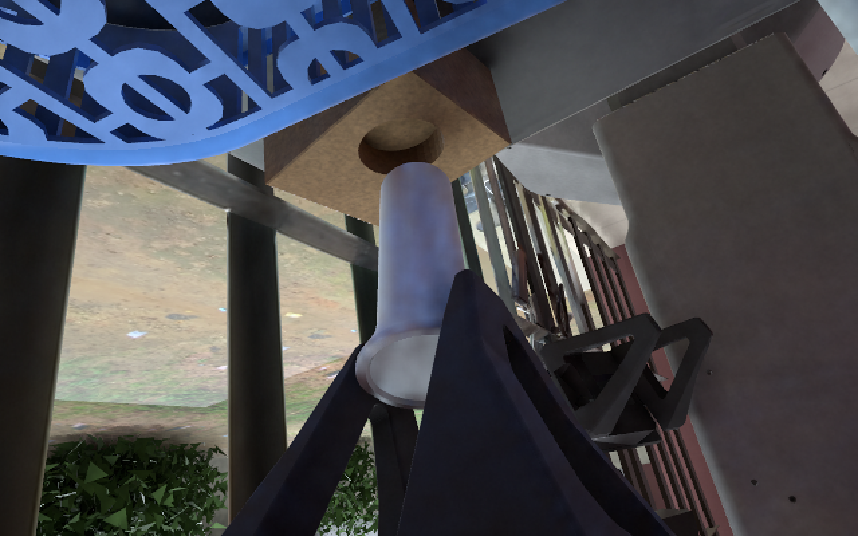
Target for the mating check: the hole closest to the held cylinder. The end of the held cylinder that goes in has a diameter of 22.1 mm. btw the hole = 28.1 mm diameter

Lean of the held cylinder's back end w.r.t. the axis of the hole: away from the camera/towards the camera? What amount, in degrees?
Towards, 21°
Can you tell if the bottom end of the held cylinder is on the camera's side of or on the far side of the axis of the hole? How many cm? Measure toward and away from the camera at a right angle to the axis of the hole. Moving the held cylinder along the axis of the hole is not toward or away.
Camera's side, 0.01 cm
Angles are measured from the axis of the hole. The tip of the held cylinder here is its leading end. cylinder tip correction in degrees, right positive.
-4
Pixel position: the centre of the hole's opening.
(401, 148)
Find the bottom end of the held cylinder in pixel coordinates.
(416, 191)
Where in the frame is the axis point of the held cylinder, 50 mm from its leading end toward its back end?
(424, 316)
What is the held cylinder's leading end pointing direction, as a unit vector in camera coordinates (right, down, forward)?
[-0.06, -0.70, 0.71]
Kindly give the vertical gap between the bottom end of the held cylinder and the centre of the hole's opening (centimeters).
1.72 cm
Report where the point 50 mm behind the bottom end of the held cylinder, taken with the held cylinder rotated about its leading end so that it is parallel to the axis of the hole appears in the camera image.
(445, 347)
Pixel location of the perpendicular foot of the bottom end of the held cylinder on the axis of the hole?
(409, 193)
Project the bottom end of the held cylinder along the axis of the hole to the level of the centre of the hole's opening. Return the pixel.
(407, 147)
